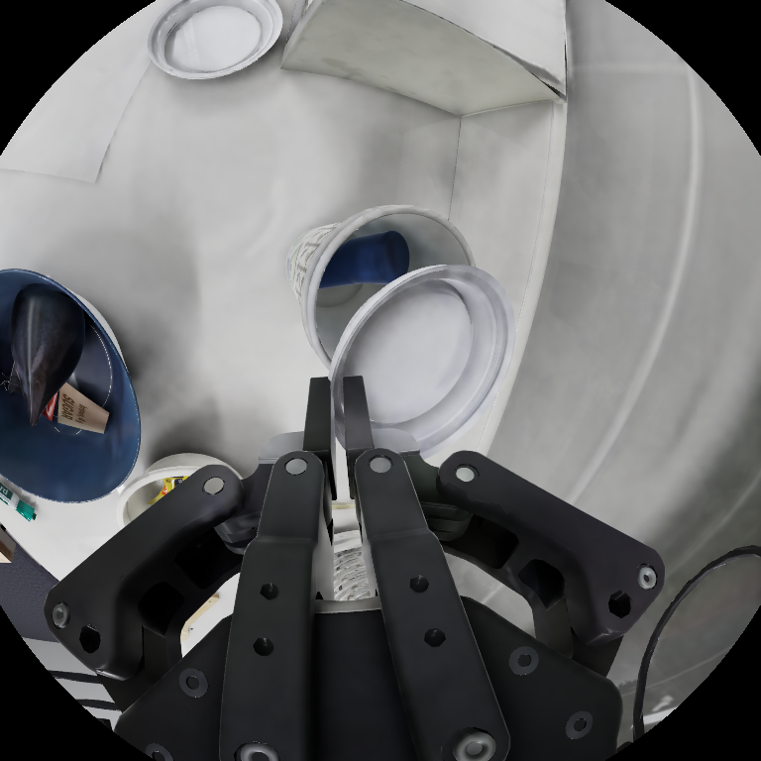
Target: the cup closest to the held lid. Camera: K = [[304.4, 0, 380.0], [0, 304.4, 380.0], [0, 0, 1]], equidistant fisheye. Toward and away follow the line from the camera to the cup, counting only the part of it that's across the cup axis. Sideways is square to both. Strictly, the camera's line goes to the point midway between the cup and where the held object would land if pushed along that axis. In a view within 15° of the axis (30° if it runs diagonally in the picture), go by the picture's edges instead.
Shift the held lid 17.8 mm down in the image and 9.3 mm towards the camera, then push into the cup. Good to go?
Not yet. That move goes the wrong way. Shift the held lid 17.8 mm up in the image and 9.3 mm towards the camera. Then guide it straight in.
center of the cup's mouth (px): [406, 306]
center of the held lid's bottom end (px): [411, 357]
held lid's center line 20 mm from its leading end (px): [438, 379]
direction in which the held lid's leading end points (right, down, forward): [-0.47, -0.49, 0.73]
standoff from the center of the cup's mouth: 11.5 mm
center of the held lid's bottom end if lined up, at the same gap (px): [420, 314]
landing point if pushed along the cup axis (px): [398, 347]
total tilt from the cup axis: 1.1°
